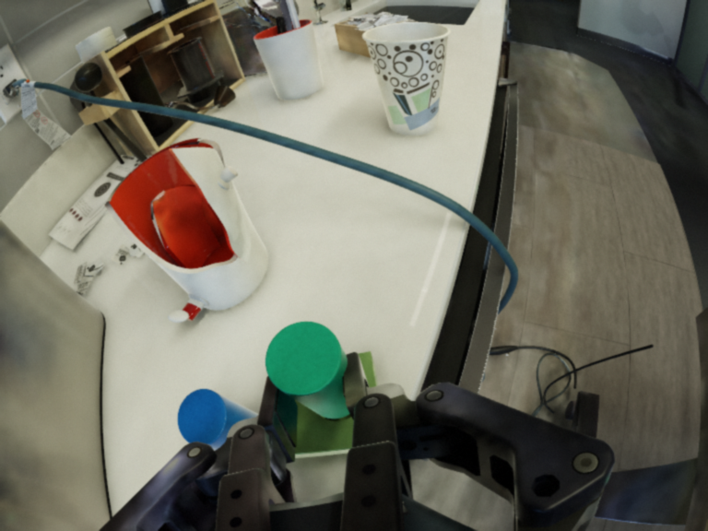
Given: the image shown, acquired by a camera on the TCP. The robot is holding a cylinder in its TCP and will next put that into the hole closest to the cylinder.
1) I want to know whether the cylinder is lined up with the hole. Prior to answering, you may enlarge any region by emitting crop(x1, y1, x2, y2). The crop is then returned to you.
crop(290, 340, 400, 450)
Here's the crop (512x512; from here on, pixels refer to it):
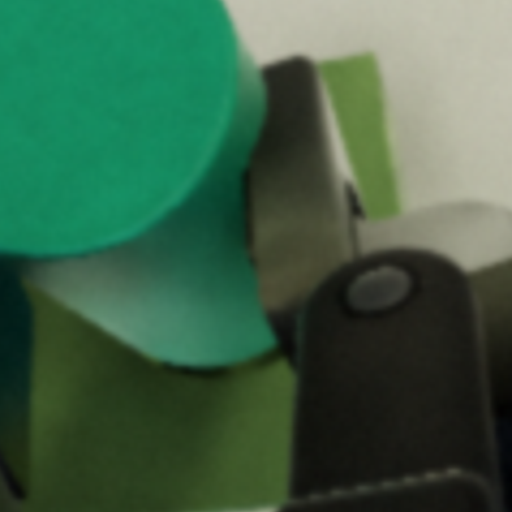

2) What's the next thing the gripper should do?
It's lined up and straight, so slide it straight in.
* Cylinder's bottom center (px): (206, 242)
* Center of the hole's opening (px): (218, 252)
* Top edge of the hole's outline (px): (221, 132)
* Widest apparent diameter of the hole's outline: 255 px
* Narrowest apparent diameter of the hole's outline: 240 px
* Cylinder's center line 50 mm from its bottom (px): (88, 116)
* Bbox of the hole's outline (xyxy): [94, 133, 346, 376]
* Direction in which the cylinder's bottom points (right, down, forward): [0.15, 0.56, 0.82]
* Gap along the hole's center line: 0.006 m
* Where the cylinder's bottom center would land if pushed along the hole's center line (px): (217, 254)
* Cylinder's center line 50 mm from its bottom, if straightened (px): (80, 99)
